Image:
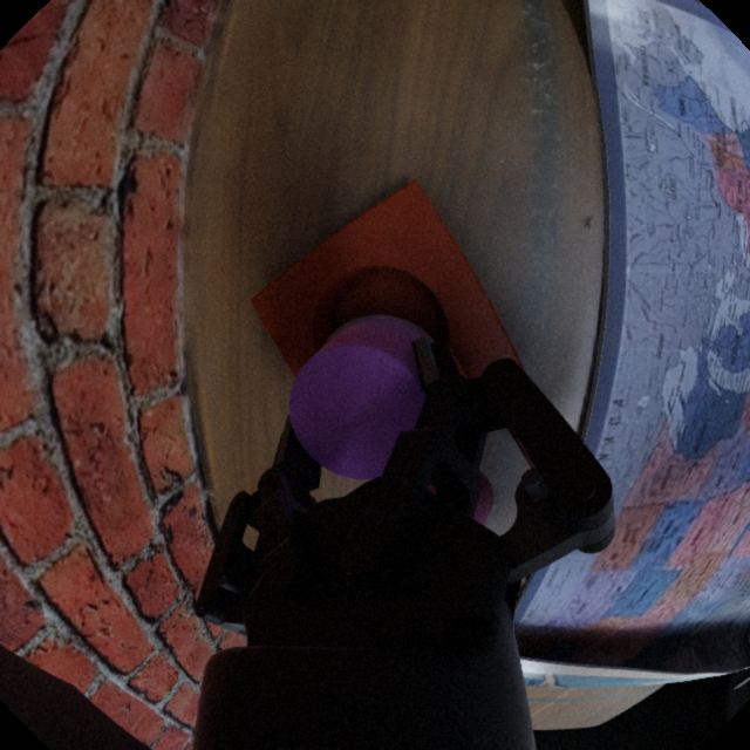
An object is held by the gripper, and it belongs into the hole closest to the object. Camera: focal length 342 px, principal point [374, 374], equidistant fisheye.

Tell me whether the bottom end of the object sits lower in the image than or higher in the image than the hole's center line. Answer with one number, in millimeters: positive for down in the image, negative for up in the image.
+24.6
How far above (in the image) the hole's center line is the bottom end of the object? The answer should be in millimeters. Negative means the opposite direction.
-24.6
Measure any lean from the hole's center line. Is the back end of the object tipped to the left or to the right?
right
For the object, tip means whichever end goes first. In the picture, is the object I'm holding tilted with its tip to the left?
Yes
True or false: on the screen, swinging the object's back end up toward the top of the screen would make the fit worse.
True
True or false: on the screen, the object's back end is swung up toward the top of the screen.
True
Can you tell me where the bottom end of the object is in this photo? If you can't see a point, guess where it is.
[380, 383]
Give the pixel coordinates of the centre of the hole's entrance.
[377, 337]
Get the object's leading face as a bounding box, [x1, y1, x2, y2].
[316, 314, 449, 446]
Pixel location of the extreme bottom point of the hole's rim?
[377, 403]
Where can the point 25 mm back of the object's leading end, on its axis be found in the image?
[370, 397]
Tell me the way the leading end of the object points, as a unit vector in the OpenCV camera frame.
[0.21, -0.24, 0.95]
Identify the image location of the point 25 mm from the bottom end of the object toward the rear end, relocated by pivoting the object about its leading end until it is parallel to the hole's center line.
[366, 400]
